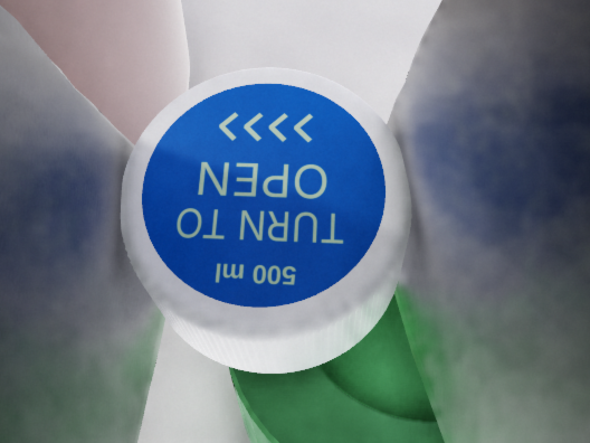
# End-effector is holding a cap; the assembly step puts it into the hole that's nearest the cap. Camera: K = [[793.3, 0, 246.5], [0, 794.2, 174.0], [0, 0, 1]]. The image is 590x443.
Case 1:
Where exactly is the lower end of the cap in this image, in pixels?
(272, 244)
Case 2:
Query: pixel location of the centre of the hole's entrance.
(422, 310)
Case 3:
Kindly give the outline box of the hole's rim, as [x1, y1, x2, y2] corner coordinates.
[302, 221, 549, 420]
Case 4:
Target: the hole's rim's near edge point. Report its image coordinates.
(438, 421)
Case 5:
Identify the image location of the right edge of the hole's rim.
(547, 304)
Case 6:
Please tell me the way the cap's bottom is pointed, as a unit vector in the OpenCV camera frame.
[0.09, 0.42, 0.90]
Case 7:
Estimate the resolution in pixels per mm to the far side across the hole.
6.3
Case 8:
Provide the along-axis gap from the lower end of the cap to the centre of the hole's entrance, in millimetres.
17.4 mm
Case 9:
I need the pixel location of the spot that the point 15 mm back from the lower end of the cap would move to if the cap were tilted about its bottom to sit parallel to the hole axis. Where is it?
(257, 152)
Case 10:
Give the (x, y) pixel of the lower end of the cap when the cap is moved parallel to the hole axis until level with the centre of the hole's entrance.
(286, 329)
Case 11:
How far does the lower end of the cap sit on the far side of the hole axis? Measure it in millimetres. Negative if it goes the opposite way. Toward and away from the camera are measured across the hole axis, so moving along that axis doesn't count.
-2.0
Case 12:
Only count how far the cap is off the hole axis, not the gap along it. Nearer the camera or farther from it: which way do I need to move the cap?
Farther from it.
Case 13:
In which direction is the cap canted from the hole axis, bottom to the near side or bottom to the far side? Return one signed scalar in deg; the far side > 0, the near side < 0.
+21
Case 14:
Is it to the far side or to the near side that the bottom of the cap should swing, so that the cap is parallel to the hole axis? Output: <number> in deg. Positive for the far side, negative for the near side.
-21
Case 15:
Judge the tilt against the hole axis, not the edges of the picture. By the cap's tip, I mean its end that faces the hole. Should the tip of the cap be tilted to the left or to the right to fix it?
The tip should be tilted to the right.
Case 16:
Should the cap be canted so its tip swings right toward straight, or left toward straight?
Right
